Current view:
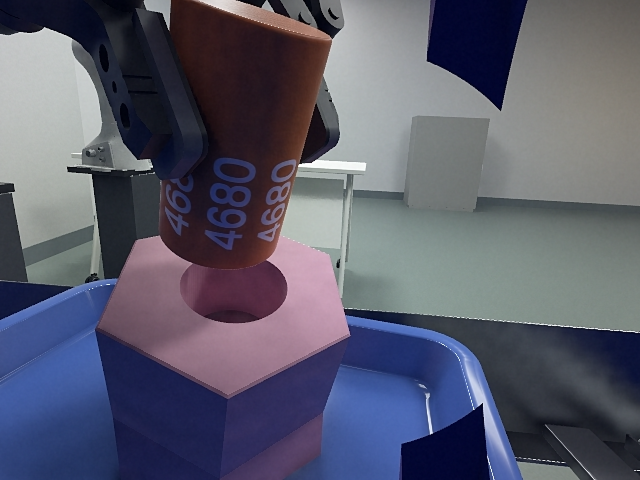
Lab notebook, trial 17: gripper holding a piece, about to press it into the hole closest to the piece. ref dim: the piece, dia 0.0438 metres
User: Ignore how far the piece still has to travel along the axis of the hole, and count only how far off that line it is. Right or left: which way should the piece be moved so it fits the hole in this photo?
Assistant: right
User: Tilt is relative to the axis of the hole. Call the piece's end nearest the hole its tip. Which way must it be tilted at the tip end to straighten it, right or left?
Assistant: right
